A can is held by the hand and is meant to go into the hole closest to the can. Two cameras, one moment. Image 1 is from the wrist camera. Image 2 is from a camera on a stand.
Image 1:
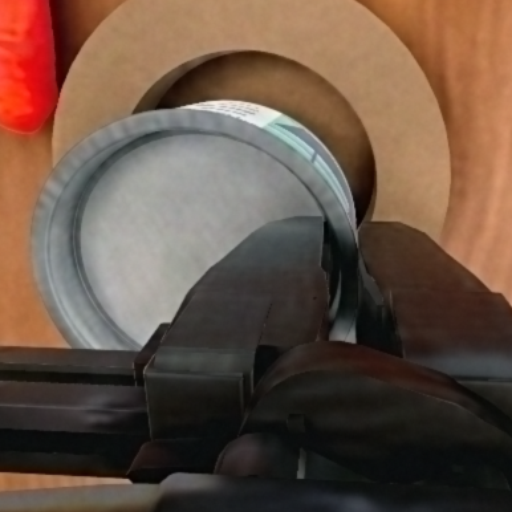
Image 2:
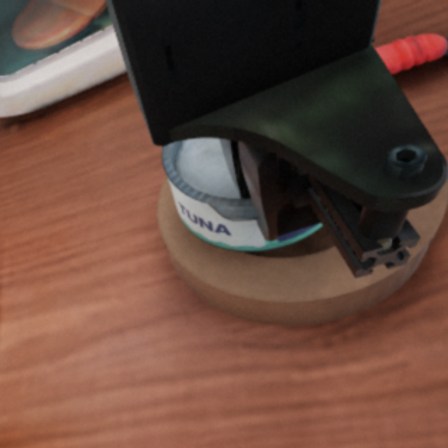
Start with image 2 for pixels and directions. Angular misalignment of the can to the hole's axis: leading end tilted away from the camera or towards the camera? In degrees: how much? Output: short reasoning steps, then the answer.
If it were straight, the can would be seen about 40° from end-on
It's seen about 40° from end-on
Its back end leans 40 - 40 = 0°
Answer: 0°
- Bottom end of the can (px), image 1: [233, 223]
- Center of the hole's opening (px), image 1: [246, 185]
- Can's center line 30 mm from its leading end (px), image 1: [195, 274]
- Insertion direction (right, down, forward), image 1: [0.07, -0.28, 0.96]
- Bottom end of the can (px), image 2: [254, 188]
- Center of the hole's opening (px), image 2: [282, 188]
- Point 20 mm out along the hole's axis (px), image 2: [282, 155]
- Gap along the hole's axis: 1.9 mm
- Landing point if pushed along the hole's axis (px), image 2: [254, 191]
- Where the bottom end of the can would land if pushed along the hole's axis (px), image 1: [235, 221]

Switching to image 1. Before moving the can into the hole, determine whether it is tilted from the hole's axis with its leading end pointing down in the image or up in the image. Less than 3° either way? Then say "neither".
neither
